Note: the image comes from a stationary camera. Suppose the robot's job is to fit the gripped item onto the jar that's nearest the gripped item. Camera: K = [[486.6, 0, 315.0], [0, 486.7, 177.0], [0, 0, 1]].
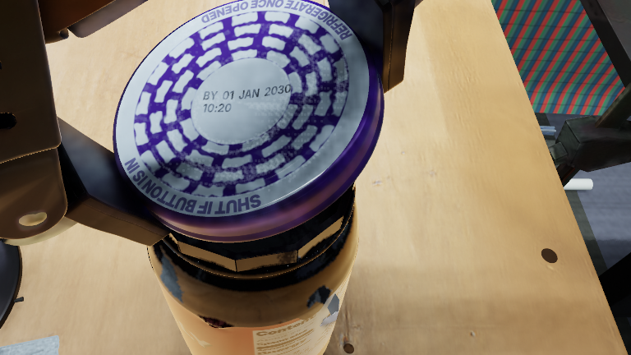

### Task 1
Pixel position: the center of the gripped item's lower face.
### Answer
(250, 116)
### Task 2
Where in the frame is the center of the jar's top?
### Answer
(251, 161)
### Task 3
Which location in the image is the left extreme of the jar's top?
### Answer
(140, 167)
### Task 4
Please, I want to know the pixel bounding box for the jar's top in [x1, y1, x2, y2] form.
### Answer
[142, 86, 357, 258]
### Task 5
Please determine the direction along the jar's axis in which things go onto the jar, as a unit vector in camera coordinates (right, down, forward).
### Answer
[-0.07, 0.57, 0.82]
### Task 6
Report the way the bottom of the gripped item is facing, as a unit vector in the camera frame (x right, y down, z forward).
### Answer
[0.22, 0.46, 0.86]
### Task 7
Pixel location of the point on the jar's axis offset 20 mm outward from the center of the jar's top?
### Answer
(249, 113)
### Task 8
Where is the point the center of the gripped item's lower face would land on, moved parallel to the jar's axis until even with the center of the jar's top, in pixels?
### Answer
(252, 162)
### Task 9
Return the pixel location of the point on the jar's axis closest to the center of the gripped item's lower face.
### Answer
(249, 116)
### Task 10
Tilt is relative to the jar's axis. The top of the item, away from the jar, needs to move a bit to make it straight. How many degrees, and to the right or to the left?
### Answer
18° to the right
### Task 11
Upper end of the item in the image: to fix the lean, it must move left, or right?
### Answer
right
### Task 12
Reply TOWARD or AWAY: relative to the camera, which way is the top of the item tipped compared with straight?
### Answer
TOWARD
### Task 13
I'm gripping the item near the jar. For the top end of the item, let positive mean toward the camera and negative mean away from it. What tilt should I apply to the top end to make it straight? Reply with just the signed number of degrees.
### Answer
-5
